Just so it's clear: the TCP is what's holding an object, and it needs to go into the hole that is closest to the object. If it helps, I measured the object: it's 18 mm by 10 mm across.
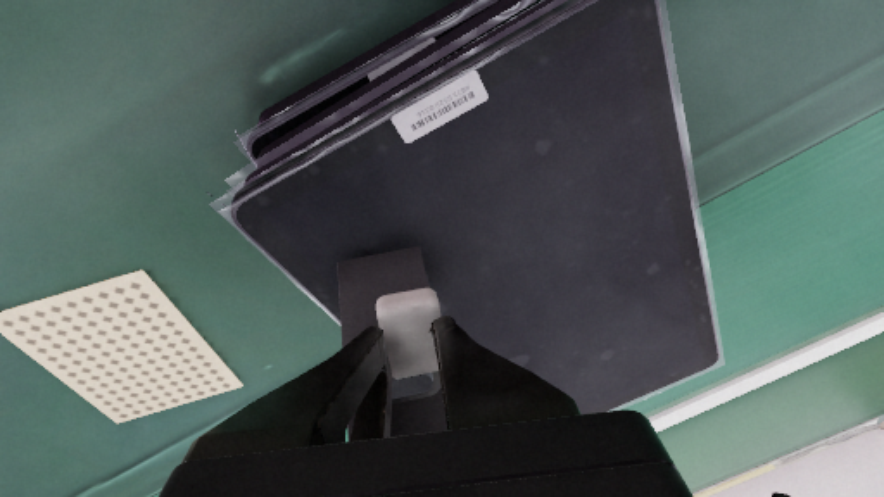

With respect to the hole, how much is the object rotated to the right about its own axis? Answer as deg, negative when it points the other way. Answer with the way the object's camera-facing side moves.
1
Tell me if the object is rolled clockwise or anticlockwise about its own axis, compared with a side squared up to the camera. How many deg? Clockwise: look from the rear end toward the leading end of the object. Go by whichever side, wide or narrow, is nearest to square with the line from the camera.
1 degree anticlockwise
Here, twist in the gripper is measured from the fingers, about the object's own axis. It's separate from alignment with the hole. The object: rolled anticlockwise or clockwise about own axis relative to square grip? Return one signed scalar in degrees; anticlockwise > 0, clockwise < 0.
7
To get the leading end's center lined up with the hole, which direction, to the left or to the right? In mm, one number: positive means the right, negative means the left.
-7
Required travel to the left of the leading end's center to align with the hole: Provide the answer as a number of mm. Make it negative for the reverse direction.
7
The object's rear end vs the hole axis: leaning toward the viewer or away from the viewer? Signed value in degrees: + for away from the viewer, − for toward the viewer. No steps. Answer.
18
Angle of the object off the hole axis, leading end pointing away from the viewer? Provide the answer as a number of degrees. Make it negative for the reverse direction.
-18
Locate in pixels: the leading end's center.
x=417, y=368
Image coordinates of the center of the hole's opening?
x=396, y=377
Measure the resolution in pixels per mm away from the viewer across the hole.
2.8
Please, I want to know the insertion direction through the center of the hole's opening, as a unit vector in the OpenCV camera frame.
[0.08, 0.72, 0.69]
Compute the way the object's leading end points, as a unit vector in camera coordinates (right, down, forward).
[0.11, 0.90, 0.43]
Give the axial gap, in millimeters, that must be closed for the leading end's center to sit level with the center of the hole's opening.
2 mm
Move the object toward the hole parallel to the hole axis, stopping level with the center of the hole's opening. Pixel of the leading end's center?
x=418, y=372
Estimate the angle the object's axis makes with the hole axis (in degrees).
18
